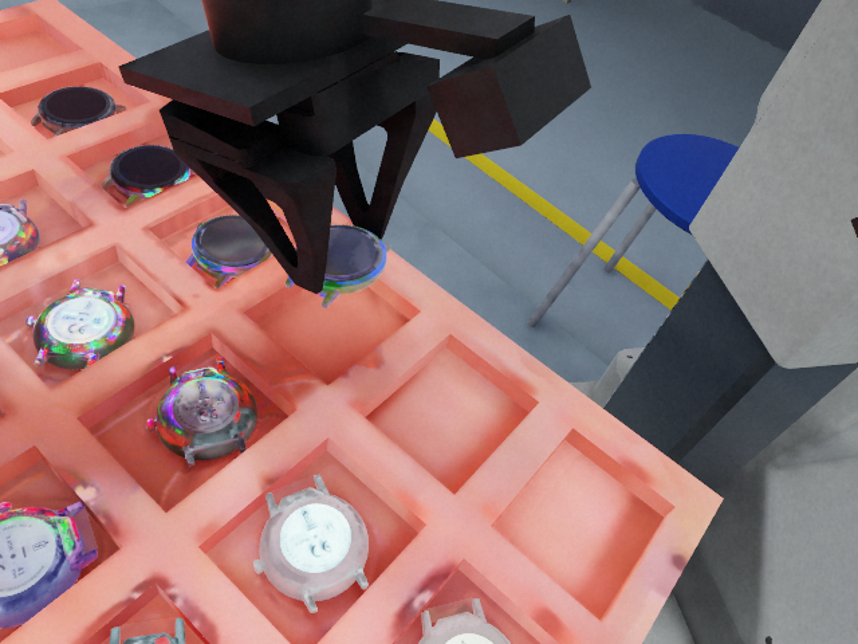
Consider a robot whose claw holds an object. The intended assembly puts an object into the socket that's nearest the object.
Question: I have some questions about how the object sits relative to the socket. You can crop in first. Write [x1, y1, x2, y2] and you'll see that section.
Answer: [150, 160, 480, 490]
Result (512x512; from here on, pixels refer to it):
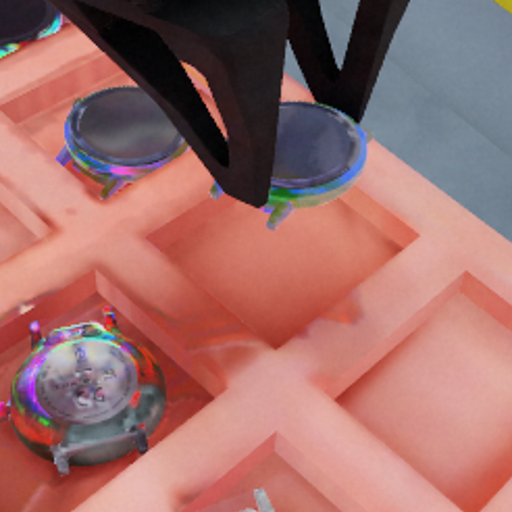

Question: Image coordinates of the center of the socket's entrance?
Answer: (287, 236)

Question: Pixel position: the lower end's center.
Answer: (295, 170)

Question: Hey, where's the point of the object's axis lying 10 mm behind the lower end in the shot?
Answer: (294, 144)

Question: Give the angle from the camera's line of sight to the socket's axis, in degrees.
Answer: 40°

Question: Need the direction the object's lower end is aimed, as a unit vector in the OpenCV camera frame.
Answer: [-0.07, 0.69, 0.72]

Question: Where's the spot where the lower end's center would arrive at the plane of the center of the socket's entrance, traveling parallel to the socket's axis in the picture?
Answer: (287, 238)

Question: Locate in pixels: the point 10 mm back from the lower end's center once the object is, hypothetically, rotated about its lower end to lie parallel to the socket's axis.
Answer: (297, 146)

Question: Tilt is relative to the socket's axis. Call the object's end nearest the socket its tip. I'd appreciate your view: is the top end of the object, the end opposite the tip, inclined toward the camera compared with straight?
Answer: No

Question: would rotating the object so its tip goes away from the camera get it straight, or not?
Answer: yes

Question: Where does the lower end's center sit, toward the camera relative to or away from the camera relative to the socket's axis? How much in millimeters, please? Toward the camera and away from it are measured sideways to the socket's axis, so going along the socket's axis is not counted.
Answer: Toward, 0.8 mm

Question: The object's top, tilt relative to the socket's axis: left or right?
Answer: Left
